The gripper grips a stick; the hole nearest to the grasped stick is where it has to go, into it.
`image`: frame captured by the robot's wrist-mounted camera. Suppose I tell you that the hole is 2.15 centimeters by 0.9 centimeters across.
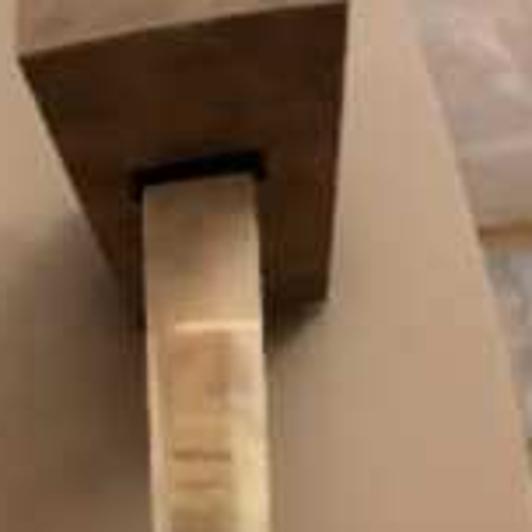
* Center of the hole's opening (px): [197, 176]
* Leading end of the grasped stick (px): [201, 180]
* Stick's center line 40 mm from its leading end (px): [215, 439]
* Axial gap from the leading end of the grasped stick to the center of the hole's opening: 0.2 cm
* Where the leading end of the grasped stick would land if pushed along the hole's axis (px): [199, 168]

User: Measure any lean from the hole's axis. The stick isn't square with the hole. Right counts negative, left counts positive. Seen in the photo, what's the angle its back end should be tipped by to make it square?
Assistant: -5°

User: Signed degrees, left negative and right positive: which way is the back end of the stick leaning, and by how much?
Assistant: -5°

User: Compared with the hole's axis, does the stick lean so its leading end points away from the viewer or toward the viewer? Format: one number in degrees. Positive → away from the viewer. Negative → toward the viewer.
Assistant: 0

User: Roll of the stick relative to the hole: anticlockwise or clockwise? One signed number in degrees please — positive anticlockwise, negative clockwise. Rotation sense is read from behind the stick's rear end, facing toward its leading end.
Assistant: -3
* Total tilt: 5°
